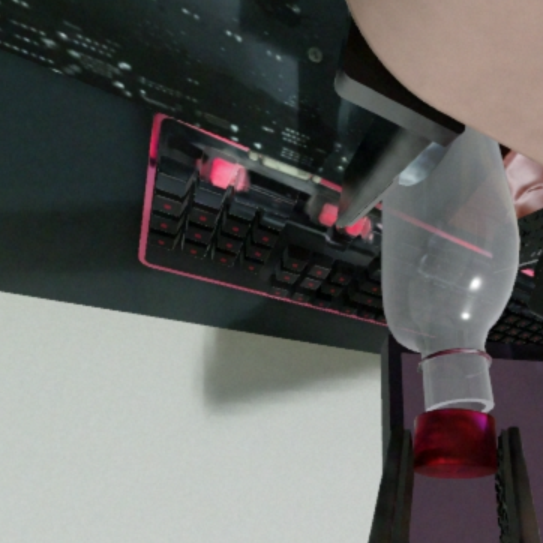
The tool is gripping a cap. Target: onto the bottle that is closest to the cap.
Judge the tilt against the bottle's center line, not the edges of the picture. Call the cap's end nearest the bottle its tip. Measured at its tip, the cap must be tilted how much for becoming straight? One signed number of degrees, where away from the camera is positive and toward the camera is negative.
-2°

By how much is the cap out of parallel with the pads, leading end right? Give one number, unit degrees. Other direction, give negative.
-1

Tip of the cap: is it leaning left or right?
Right.

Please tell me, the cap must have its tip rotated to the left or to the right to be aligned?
To the left.
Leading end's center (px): (454, 421)
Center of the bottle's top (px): (459, 409)
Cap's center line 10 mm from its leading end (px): (454, 449)
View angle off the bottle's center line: 74°
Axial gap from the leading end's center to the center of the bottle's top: 2.6 mm
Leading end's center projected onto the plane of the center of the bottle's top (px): (453, 414)
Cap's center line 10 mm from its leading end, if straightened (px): (457, 449)
